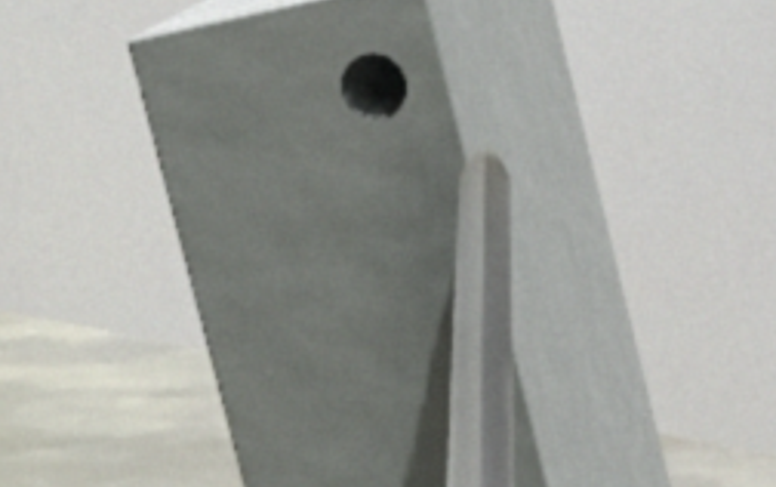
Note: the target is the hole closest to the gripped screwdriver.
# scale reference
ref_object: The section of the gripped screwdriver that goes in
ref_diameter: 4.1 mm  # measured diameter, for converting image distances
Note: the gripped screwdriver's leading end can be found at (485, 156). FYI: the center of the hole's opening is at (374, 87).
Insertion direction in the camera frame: [0.15, -0.20, 0.97]
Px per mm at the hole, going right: 12.2
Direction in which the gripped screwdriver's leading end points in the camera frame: [-0.04, -0.33, 0.94]
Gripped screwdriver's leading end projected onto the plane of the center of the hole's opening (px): (489, 152)
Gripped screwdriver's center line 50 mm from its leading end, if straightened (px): (341, 290)

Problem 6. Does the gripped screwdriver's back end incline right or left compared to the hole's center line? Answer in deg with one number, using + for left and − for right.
-10.5

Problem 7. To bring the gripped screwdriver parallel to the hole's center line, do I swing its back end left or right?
Left

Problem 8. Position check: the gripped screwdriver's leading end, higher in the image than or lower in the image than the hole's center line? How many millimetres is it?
Lower, 5.1 mm

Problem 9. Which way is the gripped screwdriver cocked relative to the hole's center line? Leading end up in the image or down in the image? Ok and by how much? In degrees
Up, 7.9 degrees

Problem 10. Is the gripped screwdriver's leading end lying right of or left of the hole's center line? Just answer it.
Right
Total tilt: 13.2 degrees
